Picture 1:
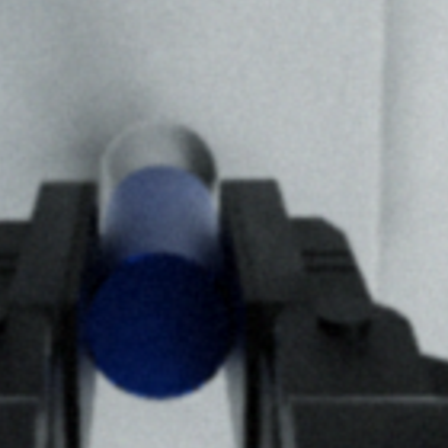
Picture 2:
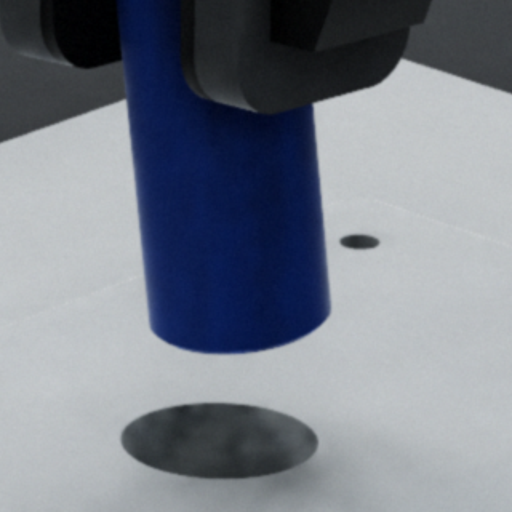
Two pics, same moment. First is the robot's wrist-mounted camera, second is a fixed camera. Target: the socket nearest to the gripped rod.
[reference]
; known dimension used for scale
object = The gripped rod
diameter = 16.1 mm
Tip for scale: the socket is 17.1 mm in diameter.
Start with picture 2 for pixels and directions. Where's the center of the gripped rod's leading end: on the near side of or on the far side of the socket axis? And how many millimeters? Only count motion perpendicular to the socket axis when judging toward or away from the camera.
far side, 3.2 mm
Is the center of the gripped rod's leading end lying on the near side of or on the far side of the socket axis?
far side
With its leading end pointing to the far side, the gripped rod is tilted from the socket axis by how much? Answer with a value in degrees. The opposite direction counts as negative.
1.6
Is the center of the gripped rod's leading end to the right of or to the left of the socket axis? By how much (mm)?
right, 1.6 mm
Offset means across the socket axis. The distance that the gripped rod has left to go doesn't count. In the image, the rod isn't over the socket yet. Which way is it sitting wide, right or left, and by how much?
Right, 1.6 mm
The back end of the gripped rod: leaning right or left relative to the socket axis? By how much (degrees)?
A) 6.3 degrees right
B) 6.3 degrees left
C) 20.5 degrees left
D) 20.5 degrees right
B
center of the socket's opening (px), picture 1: (158, 175)
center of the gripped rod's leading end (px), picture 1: (160, 219)
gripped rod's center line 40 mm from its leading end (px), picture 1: (158, 301)
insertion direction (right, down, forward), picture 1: [0.09, -0.21, 0.97]
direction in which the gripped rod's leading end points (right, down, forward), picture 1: [0.03, -0.12, 0.99]
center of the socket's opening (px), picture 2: (219, 439)
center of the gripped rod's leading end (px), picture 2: (240, 319)
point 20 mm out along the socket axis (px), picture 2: (224, 227)
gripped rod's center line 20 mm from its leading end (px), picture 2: (220, 109)
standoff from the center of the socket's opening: 10.1 mm
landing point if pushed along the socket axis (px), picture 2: (238, 425)
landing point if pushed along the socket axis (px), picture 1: (165, 197)
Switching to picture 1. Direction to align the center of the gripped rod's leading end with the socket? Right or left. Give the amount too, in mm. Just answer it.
left, 1.7 mm
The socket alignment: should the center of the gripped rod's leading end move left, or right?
left
